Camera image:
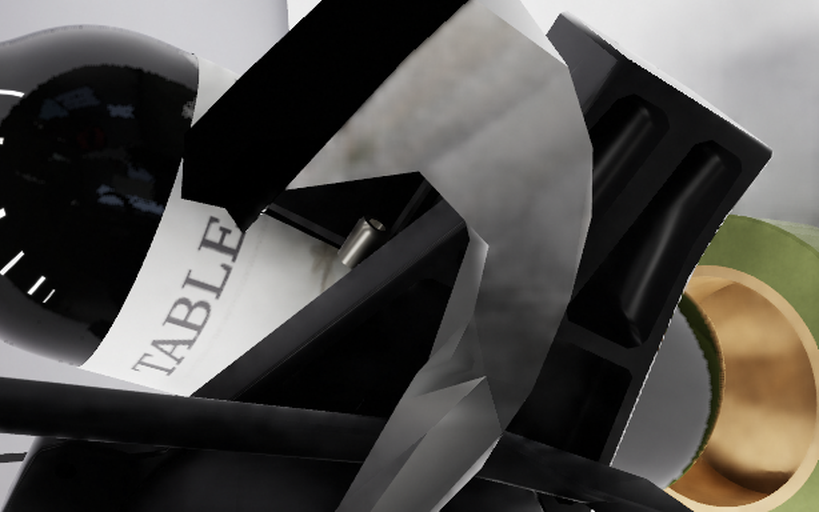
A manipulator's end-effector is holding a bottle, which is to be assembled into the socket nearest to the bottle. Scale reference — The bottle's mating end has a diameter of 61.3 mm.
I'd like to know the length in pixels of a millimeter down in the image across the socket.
3.7
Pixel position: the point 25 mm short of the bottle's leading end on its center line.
(566,365)
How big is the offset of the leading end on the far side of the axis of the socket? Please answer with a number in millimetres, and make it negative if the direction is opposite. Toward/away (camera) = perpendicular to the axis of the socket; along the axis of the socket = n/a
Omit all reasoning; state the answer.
+2.8
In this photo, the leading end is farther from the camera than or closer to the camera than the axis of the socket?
farther
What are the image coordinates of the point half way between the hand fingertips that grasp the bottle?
(306,240)
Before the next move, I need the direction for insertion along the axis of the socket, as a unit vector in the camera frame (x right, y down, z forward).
[0.82, 0.06, 0.57]
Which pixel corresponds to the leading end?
(635,390)
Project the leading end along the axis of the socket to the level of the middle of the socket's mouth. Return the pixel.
(695,386)
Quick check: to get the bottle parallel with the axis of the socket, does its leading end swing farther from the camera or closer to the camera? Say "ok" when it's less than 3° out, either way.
ok
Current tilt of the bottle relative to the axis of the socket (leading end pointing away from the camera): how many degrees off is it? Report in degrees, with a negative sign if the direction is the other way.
-2.4
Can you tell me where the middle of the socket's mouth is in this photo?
(704,389)
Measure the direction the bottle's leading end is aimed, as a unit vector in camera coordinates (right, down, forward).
[0.83, 0.33, 0.45]
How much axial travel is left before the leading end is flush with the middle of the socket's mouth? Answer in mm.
25.5 mm
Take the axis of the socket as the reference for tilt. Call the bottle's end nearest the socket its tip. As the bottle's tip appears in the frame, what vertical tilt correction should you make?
Tip tilted up
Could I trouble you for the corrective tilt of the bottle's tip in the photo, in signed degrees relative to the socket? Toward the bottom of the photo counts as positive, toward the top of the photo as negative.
-17.1°
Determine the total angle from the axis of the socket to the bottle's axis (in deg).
17.3
